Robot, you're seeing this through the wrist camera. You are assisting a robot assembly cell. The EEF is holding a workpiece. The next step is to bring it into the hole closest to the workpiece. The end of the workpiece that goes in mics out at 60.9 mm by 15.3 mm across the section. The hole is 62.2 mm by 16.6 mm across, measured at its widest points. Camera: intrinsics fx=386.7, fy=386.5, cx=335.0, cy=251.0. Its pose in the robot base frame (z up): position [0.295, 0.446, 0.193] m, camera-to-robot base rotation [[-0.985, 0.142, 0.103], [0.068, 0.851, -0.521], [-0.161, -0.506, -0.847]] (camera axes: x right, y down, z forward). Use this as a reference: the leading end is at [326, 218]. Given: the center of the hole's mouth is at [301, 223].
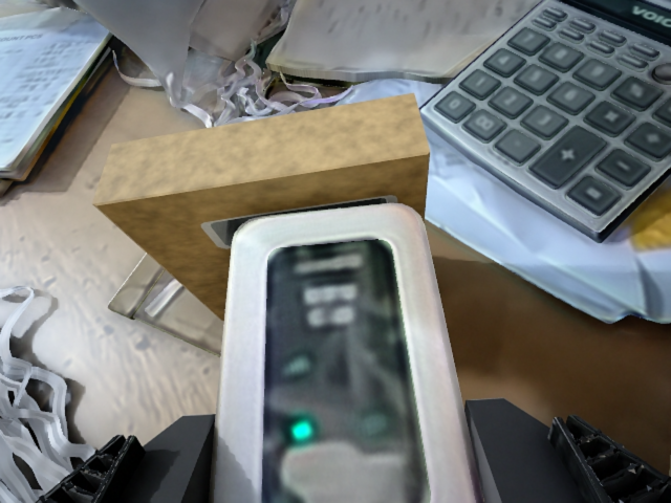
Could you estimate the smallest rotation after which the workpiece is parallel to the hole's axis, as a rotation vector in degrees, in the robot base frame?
[3, 0, 1]
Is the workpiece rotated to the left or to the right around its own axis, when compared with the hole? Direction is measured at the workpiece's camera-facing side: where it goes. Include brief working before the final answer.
Across its leading end, its midline runs from [253, 226] to [402, 209]
Matched to the hole, that would run from [253, 227] to [402, 208]
So it's rolled about 2° to the right
Final answer: right
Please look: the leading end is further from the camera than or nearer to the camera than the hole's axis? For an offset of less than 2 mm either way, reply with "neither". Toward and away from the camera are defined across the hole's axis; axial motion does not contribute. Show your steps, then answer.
Leading end at [326, 218], hole at [301, 223]
Gap along the axis ≈ 3.9 mm
Pushed straight in, it lands at [326, 209]
Its miss has a component of 13.6 px nearer to the camera
Scale that way ≈ 1.73 px/mm
Offset = 13.6 / 1.73 = 7.9 mm
Final answer: nearer
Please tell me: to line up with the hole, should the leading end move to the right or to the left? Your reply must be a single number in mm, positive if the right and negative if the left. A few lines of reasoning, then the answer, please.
Leading end at [326, 218], hole at [301, 223]
Gap along the axis ≈ 3.9 mm
Pushed straight in, it lands at [326, 209]
Its miss has a component of 25.2 px to the right
Scale that way ≈ 2.89 px/mm
Offset = 25.2 / 2.89 = 8.7 mm
Final answer: -8.7
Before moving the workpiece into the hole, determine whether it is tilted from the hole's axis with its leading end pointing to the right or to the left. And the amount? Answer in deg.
1° right
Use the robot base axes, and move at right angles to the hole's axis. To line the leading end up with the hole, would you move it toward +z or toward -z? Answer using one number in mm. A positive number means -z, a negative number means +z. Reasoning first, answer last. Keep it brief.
Move to the right ≈ -8.7 mm, along [-0.98, 0.00, -0.18]
Move further from the camera ≈ 7.8 mm, along [0.18, 0.00, -0.98]
z: -8.7 × -0.18 + 7.8 × -0.98 = -6.1 mm
Final answer: +6.1
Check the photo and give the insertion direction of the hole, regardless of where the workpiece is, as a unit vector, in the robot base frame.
[0.00, -1.00, 0.00]
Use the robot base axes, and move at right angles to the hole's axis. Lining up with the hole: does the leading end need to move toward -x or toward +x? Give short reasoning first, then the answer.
Move to the right ≈ -8.7 mm, along [-0.98, 0.00, -0.18]
Move further from the camera ≈ 7.8 mm, along [0.18, 0.00, -0.98]
x: -8.7 × -0.98 + 7.8 × 0.18 = 9.9 mm
Final answer: +x
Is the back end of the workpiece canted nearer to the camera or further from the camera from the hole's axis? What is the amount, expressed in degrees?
3° further
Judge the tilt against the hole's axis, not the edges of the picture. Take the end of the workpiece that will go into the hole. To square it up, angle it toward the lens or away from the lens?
Away from the lens
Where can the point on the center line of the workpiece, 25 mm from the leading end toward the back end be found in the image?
[330, 287]
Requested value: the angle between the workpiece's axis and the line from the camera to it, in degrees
57
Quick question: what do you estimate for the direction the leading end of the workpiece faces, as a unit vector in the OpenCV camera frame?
[-0.06, -0.88, 0.48]
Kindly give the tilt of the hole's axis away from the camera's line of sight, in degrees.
54
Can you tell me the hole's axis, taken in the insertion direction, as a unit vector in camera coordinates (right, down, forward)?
[-0.07, -0.85, 0.52]
